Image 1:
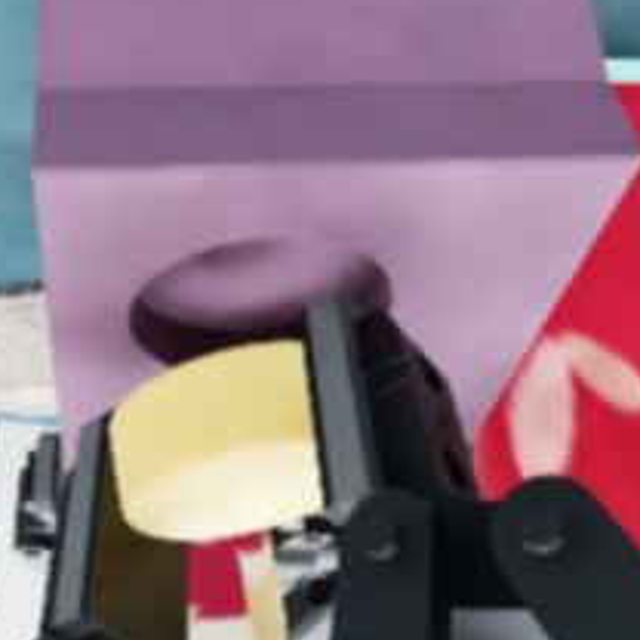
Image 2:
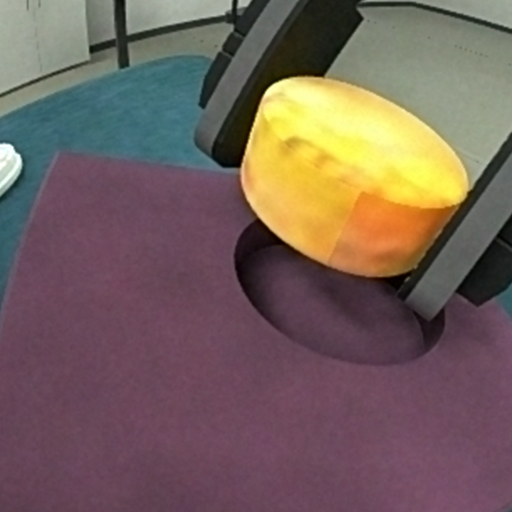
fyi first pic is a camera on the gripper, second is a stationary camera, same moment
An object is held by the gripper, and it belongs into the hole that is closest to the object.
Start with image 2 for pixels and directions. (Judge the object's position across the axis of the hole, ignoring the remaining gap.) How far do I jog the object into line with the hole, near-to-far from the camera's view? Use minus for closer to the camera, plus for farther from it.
-3 mm
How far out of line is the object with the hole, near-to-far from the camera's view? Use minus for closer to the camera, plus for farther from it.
+3 mm
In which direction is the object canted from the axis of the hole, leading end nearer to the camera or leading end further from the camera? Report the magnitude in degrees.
further, 8°
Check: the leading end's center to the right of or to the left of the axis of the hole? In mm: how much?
left, 6 mm
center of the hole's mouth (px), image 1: [260, 314]
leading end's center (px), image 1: [228, 394]
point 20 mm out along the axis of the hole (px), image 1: [276, 428]
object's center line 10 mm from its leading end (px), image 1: [243, 454]
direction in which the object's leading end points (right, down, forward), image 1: [-0.20, -0.76, 0.62]
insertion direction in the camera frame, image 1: [-0.07, -0.74, 0.67]
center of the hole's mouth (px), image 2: [345, 274]
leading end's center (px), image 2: [340, 201]
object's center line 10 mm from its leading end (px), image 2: [361, 158]
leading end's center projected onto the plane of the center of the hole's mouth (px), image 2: [319, 253]
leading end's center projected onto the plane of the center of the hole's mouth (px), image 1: [221, 326]
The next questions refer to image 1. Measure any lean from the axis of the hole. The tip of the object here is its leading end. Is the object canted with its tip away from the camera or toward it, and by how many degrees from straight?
Tip toward the camera, 4°
